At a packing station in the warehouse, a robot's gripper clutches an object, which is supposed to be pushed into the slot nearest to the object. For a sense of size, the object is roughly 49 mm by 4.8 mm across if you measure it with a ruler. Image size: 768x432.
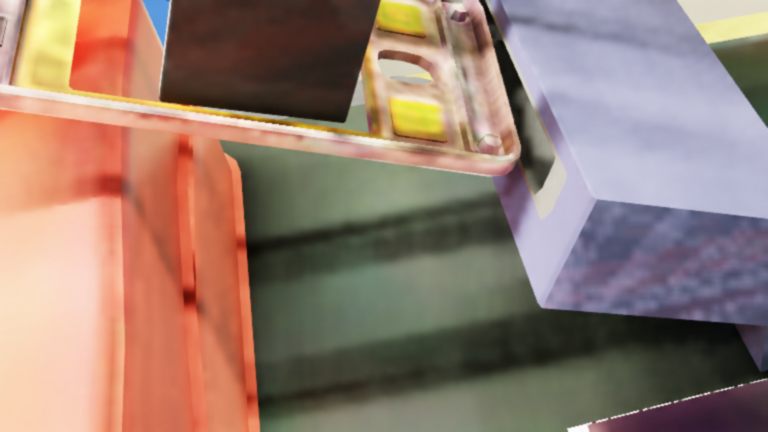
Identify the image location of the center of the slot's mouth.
x=507, y=88
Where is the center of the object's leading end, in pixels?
x=496, y=80
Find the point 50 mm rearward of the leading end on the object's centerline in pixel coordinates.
x=226, y=36
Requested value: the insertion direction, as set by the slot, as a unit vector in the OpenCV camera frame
[0.95, 0.10, 0.29]
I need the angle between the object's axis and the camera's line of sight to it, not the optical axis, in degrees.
69°
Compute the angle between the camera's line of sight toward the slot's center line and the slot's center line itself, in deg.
68°
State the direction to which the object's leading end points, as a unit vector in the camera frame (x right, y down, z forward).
[0.95, 0.12, 0.28]
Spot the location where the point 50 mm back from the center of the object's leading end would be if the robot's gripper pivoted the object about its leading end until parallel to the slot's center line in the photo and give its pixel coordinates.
x=226, y=41
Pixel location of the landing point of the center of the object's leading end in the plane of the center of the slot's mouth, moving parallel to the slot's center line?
x=504, y=82
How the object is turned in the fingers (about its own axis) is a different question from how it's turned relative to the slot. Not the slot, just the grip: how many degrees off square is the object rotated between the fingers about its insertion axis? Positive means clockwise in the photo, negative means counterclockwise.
6°
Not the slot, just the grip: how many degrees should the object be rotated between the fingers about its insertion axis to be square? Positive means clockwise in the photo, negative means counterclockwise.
-6°
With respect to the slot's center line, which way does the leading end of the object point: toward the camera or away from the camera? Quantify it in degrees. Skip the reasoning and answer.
Toward, 1°
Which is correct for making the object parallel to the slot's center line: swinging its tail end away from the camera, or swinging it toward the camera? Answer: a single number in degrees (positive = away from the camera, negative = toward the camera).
-1
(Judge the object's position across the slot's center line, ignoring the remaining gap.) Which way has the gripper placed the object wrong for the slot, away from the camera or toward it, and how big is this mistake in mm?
Away from the camera, 1.9 mm.
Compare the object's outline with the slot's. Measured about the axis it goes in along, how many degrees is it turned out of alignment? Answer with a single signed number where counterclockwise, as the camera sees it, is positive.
-7 degrees
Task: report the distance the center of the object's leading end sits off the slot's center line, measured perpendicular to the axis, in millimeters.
2.1 mm
